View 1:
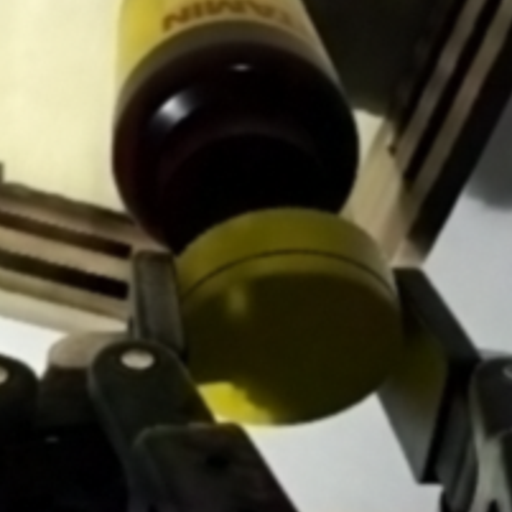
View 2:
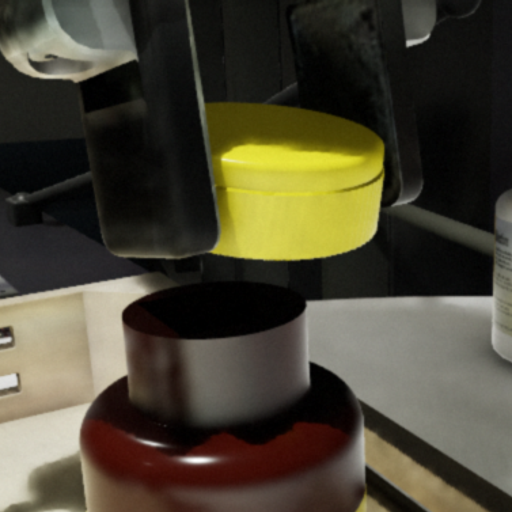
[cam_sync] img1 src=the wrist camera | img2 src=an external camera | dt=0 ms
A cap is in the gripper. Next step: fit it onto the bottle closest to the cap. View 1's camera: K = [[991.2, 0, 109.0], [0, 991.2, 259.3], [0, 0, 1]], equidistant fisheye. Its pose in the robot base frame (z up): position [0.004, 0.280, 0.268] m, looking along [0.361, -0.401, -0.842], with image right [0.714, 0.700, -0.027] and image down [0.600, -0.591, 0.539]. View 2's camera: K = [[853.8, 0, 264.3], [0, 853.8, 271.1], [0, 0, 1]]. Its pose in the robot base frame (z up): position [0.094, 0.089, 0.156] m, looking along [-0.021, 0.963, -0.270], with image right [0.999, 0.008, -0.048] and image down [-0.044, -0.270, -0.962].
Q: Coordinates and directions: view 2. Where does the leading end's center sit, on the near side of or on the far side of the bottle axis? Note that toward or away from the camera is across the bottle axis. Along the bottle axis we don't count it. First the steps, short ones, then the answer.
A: View 2: leading end at (256, 214), bottle at (214, 307)
View 1: leading end at (279, 294), bottle at (246, 212)
Let g be the gap along the axis, d the offset away from view 2's camera, and s the offset to the right in view 2
s ≈ 8.1 mm
In view 2 it looks 15.0 mm out along the axis: 0.95 g + 0.31 d - 0.01 s = 15.0
In view 1 it looks 3.0 mm across the axis (right is positive): 0.81 d + 0.58 s = 3.0
Solving: g = 16.6 mm, d = -2.1 mm
Answer: Near side
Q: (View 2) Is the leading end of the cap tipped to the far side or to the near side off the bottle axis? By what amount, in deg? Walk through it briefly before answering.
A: If it were straight, the cap would be seen about 78° from end-on
It's seen about 71° from end-on
Its tail end leans 78 - 71 = 7° to the near side, so its leading end points to the far side
Answer: Far side, 7°
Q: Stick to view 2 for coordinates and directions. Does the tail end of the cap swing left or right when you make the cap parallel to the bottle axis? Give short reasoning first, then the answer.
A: Leading end at (256, 214)
10 mm back along its center line: (261, 155)
If it were straight, that would be at (253, 154)
The difference has a component of 7.5 px right
At about 6.14 px/mm, that's 7.5 / 6.14 = 1.2 mm
Its tail end leans asin(1.2 / 10) = 7° that way, so its leading end points left
Answer: Left
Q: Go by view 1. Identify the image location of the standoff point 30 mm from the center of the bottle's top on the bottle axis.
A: (263, 307)
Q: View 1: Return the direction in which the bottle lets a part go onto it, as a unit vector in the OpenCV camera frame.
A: [0.03, -0.54, 0.84]
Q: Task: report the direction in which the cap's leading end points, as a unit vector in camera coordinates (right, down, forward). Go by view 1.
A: [0.03, -0.69, 0.73]
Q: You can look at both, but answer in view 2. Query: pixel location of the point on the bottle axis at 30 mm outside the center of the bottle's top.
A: (202, 133)
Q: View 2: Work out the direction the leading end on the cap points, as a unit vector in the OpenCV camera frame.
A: [-0.08, 0.92, 0.39]
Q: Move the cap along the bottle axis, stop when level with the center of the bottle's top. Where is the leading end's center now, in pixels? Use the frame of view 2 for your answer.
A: (261, 308)
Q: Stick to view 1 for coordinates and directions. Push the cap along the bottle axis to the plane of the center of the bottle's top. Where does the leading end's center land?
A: (268, 244)
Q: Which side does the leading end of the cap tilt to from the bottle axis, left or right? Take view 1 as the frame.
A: Right
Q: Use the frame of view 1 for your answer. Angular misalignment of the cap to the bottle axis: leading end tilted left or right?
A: Right
